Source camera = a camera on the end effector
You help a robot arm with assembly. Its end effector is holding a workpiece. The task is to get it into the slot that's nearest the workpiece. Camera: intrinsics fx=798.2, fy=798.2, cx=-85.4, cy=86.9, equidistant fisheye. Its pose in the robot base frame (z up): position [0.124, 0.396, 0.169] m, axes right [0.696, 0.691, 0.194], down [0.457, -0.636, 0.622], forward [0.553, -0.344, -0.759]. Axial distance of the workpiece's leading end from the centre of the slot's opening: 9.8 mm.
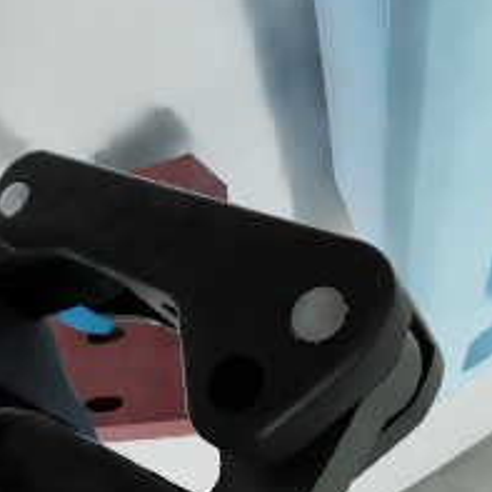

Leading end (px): (104, 330)
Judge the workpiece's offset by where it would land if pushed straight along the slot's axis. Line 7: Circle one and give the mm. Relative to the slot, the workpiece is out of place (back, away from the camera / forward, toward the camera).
Forward, toward the camera, 5.7 mm
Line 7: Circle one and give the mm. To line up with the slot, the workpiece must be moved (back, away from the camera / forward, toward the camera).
Back, away from the camera, 5.7 mm
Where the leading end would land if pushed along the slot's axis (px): (122, 338)
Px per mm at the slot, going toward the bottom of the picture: 3.5
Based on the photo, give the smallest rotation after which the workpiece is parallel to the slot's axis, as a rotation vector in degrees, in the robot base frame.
[0, -1, 5]
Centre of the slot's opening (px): (105, 335)
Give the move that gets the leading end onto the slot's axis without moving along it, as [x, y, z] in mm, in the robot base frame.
[0.0, -4.4, -3.9]
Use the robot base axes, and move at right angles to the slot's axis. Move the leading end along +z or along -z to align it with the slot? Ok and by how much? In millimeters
3.9 mm -z
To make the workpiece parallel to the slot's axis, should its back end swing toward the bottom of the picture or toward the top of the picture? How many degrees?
4.0 degrees down
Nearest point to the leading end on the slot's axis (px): (87, 327)
